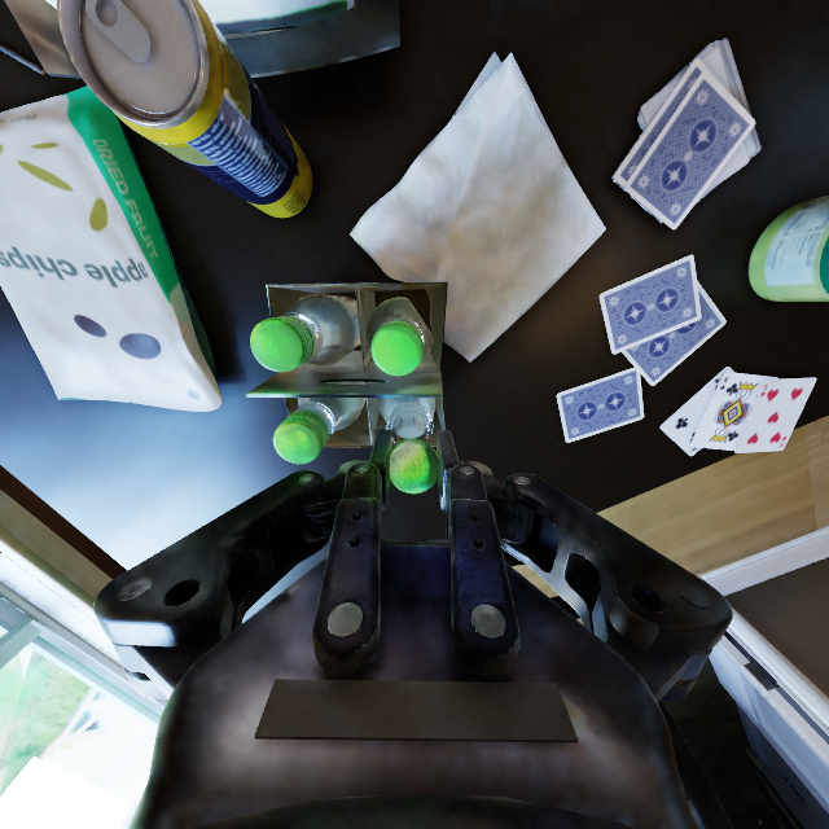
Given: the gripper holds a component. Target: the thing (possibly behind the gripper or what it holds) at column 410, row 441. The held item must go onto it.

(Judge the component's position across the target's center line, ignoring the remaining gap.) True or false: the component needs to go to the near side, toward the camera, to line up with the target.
True
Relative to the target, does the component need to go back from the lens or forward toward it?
Forward toward the lens, 8.3 mm.
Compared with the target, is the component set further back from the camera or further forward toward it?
Further back
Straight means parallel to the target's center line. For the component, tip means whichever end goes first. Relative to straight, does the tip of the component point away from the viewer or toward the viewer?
away
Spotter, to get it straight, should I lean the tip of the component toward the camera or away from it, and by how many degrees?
Toward the camera, 23°
